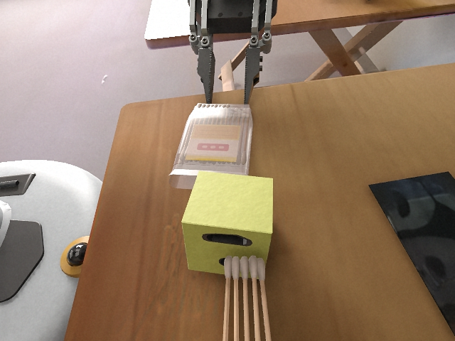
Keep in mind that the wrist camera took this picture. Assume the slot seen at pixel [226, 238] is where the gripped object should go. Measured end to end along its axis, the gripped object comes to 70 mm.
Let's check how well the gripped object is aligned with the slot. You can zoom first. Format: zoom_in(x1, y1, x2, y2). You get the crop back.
zoom_in(160, 181, 320, 341)
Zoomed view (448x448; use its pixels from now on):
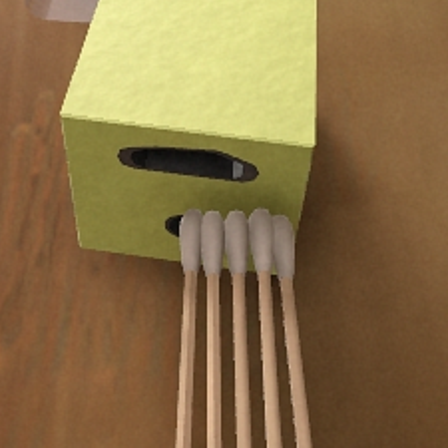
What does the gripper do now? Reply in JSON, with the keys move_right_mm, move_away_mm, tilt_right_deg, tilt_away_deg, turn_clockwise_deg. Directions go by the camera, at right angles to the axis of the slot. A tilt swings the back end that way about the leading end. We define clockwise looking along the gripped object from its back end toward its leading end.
{"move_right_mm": -9.9, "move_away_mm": -8.7, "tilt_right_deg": -5, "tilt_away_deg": 10, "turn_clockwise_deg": 0}
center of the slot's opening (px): (187, 161)
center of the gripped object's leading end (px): (235, 211)
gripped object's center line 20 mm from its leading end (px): (238, 308)
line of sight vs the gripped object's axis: 48°
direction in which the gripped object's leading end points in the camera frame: [0.03, -0.50, 0.86]
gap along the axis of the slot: 3.0 mm
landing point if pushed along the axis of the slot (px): (237, 197)
